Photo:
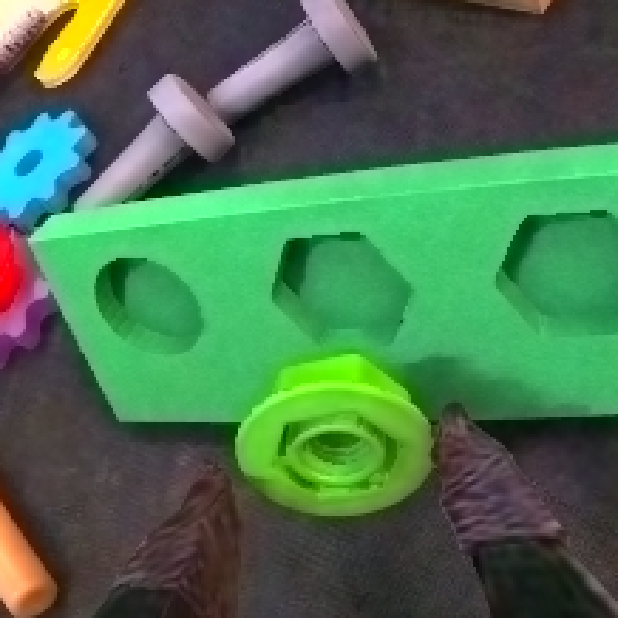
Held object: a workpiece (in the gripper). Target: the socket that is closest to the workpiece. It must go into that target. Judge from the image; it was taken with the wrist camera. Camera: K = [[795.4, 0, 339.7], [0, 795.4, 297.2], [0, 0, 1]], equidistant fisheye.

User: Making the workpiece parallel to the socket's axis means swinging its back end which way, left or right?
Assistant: Left
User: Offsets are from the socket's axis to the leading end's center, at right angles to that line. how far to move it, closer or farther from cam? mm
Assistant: closer, 1.8 mm
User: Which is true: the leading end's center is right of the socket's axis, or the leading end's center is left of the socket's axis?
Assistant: Right
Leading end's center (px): (336, 407)
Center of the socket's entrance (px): (339, 294)
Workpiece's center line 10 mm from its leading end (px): (336, 447)
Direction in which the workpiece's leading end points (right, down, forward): [0.01, -0.61, 0.80]
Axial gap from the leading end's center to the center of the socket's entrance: 28.7 mm
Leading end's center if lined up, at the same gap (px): (299, 384)
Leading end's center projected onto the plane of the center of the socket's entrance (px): (371, 314)
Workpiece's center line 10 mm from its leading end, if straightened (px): (321, 445)
